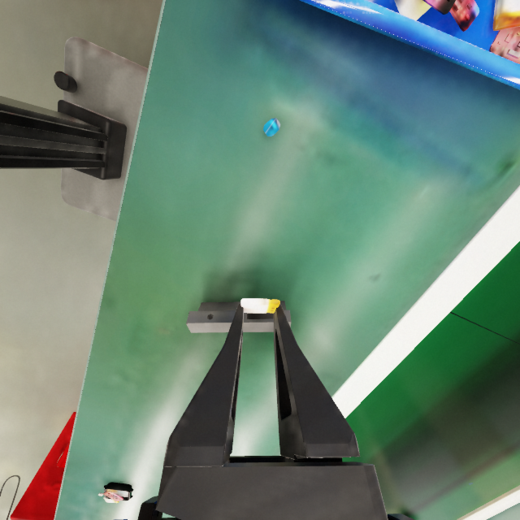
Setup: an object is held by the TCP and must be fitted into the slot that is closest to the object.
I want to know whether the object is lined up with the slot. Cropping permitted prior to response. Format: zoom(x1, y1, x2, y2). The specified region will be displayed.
zoom(200, 260, 320, 380)
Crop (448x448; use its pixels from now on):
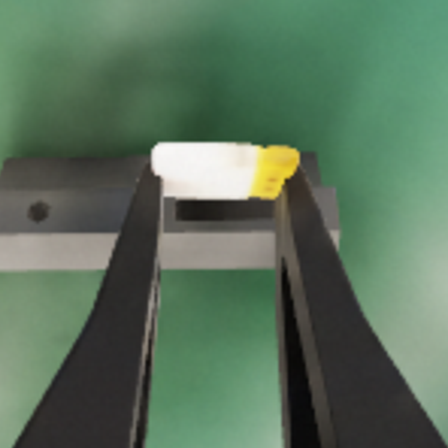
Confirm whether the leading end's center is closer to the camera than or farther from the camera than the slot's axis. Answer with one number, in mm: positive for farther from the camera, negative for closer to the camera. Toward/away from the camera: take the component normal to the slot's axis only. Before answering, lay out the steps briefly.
Leading end at (219, 190), slot at (228, 209)
Gap along the axis ≈ 31.5 mm
Pushed straight in, it lands at (223, 270)
Its miss has a component of 60.4 px closer to the camera
Scale that way ≈ 4.22 px/mm
Offset = 60.4 / 4.22 = 14.3 mm
Final answer: -14.3
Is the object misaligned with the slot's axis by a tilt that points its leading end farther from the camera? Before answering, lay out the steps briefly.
If it were straight, the object would be seen about 31° from end-on
It's seen about 17° from end-on
Its back end leans 31 - 17 = 14° closer to the camera, so its leading end points farther from the camera
Final answer: Yes
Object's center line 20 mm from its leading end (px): (225, 155)
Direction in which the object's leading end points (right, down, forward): [-0.05, 0.49, 0.87]
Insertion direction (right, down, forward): [0.02, 0.70, 0.71]
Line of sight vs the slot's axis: 30 degrees
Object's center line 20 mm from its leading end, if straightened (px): (217, 126)
